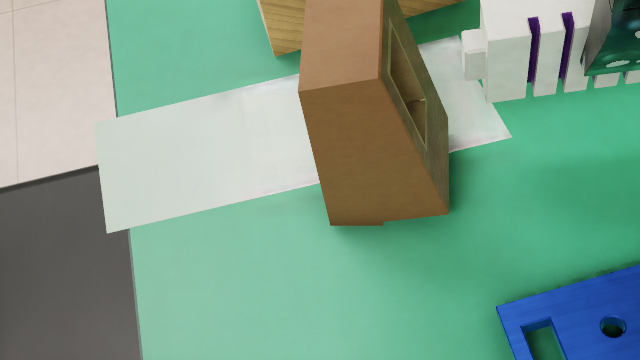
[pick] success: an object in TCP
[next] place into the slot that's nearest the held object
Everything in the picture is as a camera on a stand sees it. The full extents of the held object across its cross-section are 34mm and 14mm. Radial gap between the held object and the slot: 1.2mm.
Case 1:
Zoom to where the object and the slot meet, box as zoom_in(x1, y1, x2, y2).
zoom_in(300, 0, 630, 330)
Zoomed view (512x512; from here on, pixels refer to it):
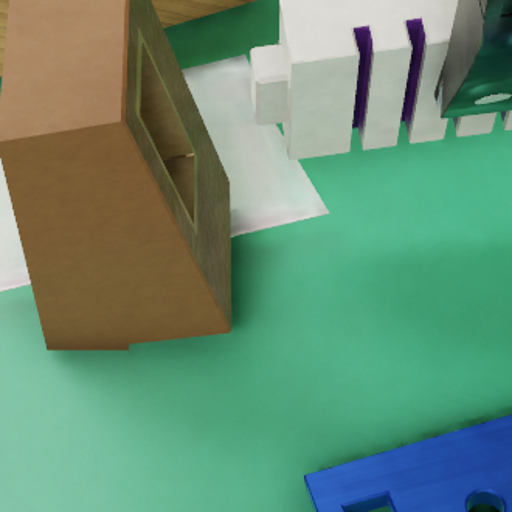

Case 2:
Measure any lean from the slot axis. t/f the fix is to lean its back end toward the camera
true

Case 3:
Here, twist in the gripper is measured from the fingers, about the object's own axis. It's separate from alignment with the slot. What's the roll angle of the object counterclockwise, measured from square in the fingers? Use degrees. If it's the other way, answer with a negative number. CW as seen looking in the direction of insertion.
8.0

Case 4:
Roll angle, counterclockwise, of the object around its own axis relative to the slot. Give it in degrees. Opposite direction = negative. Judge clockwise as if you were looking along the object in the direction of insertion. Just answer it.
5.3

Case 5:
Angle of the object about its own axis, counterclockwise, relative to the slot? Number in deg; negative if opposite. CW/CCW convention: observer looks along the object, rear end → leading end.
5.3

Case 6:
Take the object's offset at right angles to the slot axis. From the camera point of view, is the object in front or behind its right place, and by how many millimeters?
Behind, 9.5 mm

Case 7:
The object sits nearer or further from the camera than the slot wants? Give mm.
Further, 9.5 mm.

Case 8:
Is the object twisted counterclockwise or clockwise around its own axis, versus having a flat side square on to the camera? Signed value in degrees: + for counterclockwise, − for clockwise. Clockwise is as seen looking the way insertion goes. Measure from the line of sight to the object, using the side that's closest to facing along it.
-32.7

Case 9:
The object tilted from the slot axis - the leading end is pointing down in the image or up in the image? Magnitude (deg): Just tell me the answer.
1.3° up

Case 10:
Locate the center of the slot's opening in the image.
(169, 136)

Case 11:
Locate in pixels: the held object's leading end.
(253, 87)

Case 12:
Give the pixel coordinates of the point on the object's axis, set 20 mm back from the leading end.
(361, 72)

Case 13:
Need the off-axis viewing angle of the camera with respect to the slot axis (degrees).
77.1

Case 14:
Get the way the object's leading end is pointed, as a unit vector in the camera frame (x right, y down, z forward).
[-0.99, 0.13, 0.10]

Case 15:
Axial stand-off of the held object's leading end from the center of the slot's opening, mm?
15.1 mm

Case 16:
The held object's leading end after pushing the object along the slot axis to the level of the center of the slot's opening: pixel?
(175, 101)

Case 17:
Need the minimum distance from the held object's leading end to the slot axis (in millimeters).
11.4
